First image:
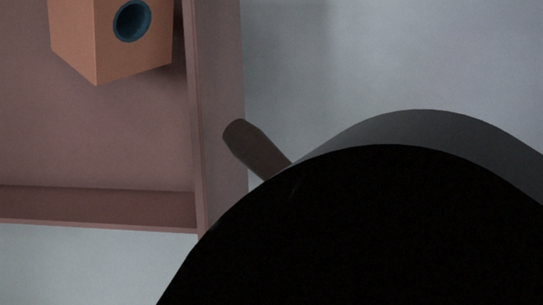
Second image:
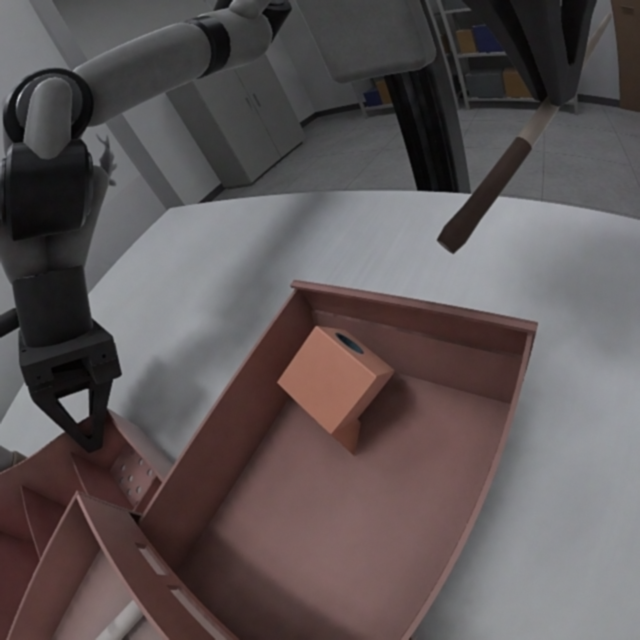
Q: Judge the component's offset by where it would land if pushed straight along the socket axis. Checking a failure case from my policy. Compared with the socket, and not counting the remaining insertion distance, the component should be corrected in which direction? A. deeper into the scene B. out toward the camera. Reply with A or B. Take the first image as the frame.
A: B
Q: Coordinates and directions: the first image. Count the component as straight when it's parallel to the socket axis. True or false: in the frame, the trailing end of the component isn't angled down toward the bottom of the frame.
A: False
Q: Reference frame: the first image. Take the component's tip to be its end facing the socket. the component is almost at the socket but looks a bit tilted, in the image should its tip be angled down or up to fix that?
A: its tip should be angled down.
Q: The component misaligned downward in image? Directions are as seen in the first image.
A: Yes
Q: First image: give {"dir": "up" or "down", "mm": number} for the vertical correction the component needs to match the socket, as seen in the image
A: {"dir": "up", "mm": 7.0}
